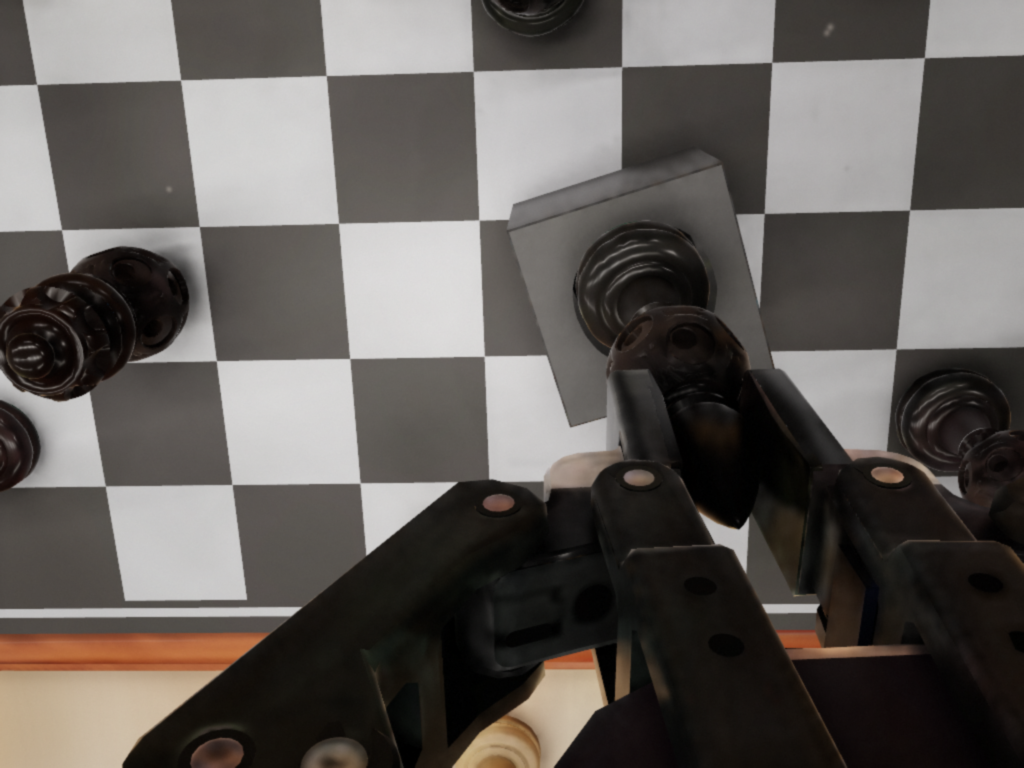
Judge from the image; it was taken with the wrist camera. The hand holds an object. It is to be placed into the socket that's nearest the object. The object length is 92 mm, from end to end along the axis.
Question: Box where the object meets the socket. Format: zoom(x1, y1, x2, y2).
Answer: zoom(360, 50, 880, 570)
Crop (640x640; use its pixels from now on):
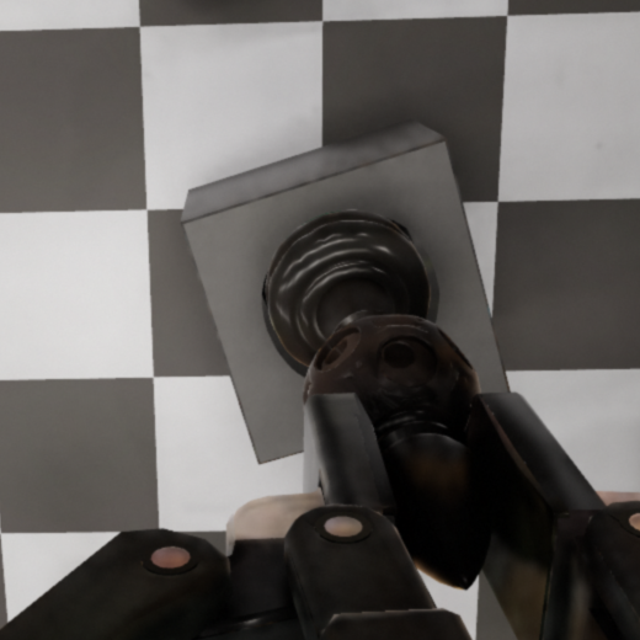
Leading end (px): [340, 282]
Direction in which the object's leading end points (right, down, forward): [-0.04, -0.50, 0.87]
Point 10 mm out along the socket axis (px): [356, 314]
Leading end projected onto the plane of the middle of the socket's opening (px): [338, 277]
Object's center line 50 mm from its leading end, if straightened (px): [370, 353]
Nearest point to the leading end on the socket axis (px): [353, 308]
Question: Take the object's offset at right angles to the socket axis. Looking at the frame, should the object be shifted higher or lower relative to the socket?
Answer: Lower
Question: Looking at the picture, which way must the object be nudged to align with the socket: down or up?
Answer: Down
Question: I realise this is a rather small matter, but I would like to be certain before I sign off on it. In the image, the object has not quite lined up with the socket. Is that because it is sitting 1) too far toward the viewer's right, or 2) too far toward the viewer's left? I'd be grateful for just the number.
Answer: 2
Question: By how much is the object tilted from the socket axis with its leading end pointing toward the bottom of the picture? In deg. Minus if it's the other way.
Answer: -12
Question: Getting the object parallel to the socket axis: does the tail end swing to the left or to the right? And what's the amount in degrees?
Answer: Left, 4 degrees
